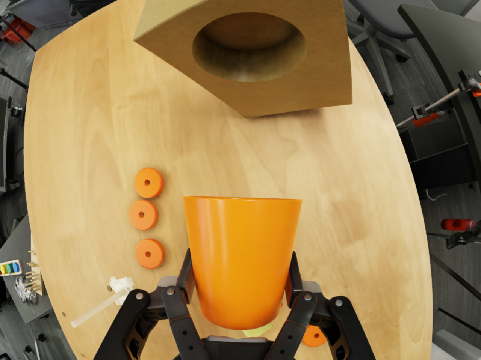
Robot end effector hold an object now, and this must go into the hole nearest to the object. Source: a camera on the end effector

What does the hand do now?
Swing the object's back end 3° nearer to the camera, pivoting on its leading end. Shift the object 5.1 mm to the right and 20.1 mm nearer to the camera. Then slide it straight in.
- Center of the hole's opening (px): (249, 53)
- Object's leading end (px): (242, 198)
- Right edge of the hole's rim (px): (305, 55)
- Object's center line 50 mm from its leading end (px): (240, 270)
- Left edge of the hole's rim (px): (193, 55)
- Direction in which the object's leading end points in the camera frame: [0.03, -1.00, 0.07]
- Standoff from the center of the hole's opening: 99.0 mm
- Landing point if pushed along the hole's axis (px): (242, 68)
